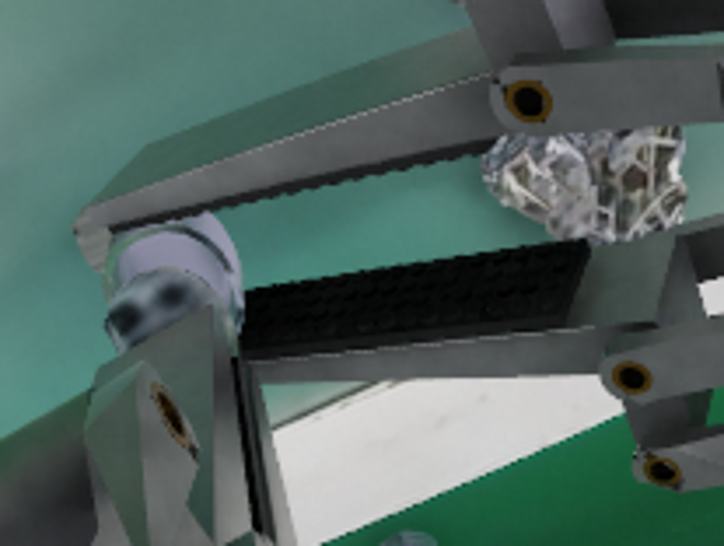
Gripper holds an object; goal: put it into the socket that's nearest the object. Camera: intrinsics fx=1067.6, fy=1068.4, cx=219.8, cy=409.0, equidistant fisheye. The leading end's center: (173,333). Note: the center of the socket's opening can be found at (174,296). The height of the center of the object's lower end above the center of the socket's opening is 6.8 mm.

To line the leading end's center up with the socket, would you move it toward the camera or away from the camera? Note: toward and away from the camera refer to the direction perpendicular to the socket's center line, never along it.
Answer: toward
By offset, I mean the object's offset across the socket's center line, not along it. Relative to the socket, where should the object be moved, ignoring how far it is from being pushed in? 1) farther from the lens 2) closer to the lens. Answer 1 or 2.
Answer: 2
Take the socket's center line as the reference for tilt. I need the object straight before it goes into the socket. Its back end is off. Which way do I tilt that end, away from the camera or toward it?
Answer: Away from the camera.
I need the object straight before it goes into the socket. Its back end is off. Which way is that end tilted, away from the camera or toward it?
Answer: Toward the camera.
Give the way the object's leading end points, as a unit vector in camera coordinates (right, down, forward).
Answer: [-0.03, -0.42, 0.91]
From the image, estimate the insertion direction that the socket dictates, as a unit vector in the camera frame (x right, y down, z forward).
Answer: [-0.01, -0.53, 0.85]
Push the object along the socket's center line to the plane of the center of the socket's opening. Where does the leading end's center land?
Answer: (174,315)
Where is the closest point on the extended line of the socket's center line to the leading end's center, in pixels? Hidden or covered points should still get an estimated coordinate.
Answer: (173,314)
